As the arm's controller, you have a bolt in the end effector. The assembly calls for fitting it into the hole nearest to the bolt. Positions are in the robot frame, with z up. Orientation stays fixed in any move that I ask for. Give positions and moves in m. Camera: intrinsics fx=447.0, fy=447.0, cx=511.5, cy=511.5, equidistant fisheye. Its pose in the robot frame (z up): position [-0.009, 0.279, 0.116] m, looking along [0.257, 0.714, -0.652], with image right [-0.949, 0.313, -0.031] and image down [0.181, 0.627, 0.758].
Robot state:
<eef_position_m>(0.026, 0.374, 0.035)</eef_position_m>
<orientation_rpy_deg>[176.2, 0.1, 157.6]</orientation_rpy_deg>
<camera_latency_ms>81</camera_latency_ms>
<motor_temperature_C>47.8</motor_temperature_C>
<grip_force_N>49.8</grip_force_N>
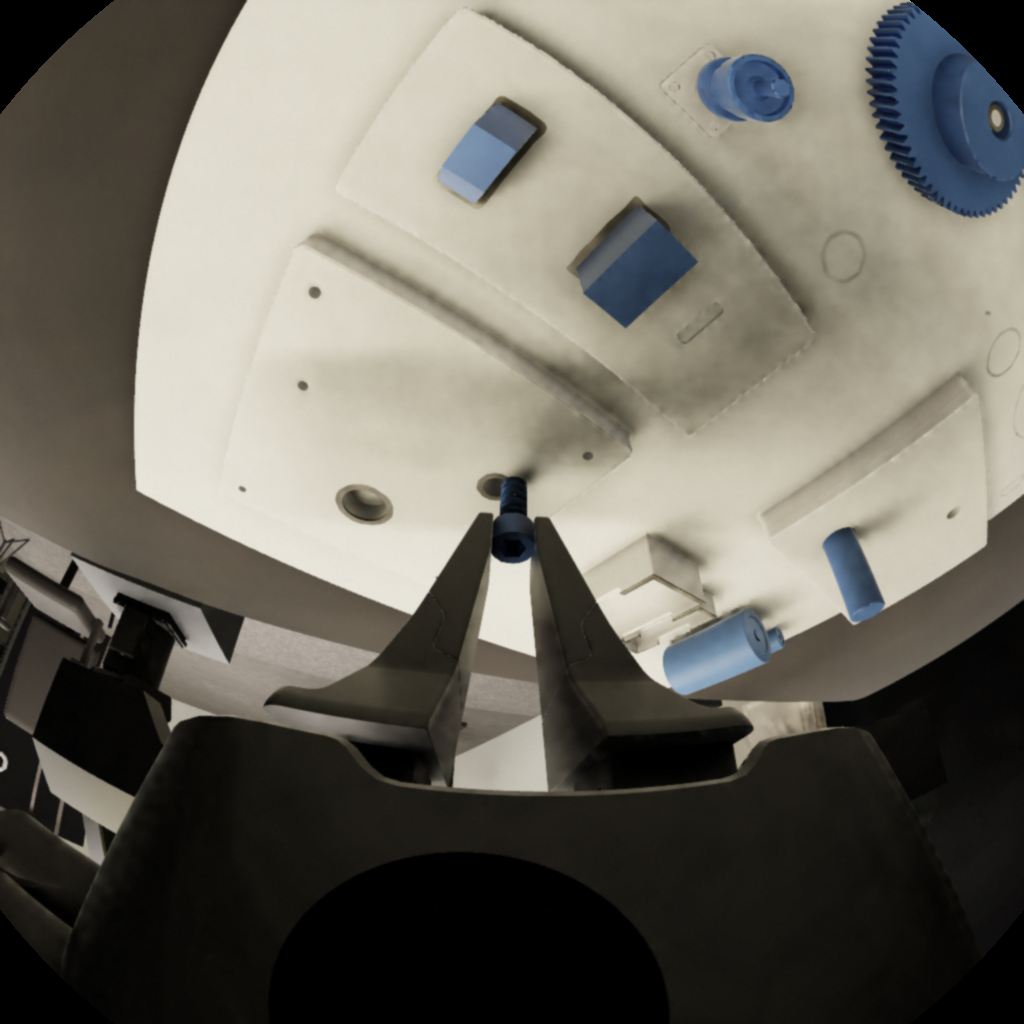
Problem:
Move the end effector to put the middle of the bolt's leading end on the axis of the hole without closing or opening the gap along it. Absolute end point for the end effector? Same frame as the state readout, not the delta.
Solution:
(0.032, 0.374, 0.035)
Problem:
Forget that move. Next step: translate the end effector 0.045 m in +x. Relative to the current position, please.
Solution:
(0.045, 0.000, 0.000)
